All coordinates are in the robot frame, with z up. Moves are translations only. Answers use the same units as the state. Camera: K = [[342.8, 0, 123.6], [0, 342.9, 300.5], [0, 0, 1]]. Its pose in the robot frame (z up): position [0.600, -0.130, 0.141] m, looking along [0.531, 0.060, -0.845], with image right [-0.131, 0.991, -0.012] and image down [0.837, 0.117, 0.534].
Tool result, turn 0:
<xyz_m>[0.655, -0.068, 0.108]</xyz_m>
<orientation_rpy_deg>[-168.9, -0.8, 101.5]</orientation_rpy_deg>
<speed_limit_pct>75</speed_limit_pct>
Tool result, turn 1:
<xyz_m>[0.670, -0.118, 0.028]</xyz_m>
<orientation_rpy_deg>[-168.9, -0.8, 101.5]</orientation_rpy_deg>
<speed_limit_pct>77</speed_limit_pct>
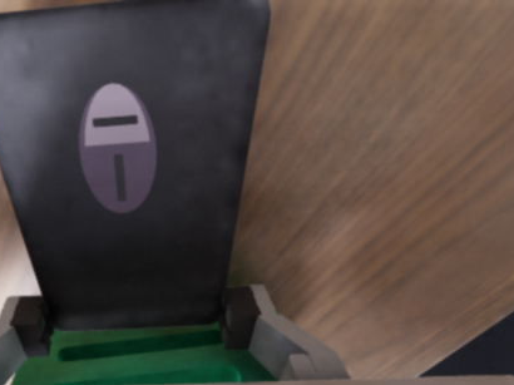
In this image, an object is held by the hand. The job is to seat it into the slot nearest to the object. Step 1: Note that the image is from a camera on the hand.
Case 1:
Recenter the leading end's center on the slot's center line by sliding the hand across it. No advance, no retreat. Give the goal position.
[0.670, -0.118, 0.026]
